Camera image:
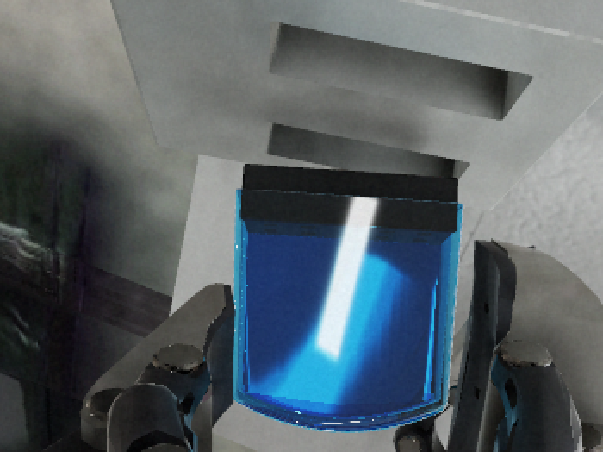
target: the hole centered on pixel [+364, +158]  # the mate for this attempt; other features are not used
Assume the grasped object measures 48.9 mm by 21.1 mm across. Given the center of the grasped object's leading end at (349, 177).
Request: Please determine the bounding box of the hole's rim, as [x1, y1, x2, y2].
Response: [266, 121, 471, 190]
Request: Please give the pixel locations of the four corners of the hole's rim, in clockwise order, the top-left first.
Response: (267, 121), (471, 162), (451, 190), (266, 153)
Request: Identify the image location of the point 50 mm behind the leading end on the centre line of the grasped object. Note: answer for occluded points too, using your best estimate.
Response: (337, 404)
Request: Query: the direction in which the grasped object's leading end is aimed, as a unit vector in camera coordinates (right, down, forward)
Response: [0.05, -0.98, 0.19]
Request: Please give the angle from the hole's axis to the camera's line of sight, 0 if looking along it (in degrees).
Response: 70°
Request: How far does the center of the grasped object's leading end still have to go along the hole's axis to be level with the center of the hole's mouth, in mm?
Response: 13.2 mm
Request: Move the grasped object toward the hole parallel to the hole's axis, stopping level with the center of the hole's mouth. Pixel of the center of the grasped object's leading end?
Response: (359, 124)
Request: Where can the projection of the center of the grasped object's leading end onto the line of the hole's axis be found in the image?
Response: (355, 207)
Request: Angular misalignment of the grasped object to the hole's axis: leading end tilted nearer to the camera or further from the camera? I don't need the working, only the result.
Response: Nearer
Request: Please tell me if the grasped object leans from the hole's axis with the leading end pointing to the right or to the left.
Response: Left
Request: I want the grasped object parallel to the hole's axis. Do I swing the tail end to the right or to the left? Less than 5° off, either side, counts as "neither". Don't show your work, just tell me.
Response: Left
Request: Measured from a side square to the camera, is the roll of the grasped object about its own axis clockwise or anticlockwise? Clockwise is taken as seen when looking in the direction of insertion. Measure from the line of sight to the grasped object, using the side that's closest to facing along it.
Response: Clockwise
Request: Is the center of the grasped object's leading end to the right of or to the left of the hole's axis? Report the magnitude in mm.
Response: Left, 2.7 mm
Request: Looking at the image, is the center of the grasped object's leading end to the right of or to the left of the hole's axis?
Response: Left
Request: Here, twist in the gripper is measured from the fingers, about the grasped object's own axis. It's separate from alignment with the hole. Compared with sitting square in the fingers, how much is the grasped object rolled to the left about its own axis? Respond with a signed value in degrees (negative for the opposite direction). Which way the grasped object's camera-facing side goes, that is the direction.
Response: -2
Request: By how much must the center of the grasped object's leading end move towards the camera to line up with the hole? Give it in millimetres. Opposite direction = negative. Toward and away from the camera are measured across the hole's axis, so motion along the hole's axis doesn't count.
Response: -21.2
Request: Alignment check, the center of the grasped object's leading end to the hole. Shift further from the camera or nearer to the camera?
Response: Further
